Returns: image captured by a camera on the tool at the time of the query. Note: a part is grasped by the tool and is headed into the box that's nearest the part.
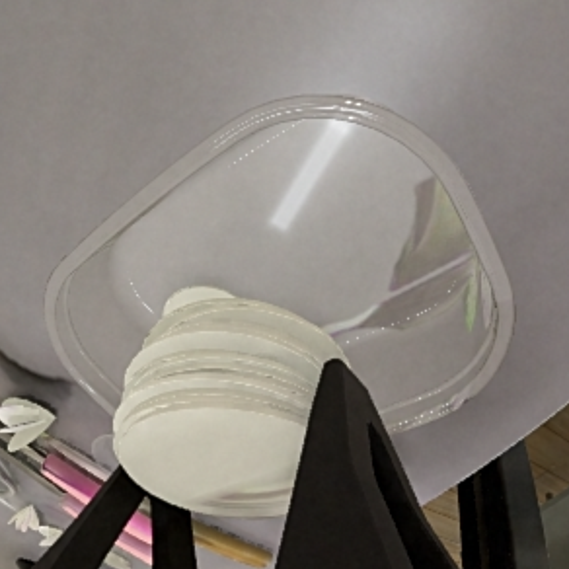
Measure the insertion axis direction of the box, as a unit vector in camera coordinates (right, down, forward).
[0.17, -0.61, 0.77]
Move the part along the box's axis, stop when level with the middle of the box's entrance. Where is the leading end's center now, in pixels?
(248, 349)
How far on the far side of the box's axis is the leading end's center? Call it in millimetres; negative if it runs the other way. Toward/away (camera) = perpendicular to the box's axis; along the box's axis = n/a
0.7
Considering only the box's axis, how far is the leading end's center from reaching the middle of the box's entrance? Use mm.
9.2 mm
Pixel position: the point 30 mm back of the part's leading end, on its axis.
(227, 473)
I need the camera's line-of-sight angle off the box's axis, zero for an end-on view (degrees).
42°
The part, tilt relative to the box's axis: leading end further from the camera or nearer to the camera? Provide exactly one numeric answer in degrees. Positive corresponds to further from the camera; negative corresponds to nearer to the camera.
-4
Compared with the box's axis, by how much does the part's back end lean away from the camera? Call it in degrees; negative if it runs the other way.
4
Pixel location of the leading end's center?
(239, 371)
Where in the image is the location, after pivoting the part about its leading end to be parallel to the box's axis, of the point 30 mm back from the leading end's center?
(206, 462)
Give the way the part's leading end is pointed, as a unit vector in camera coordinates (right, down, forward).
[0.02, -0.72, 0.70]
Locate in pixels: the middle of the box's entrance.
(246, 346)
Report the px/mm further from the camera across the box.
2.7
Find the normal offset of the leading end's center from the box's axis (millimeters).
1.0 mm
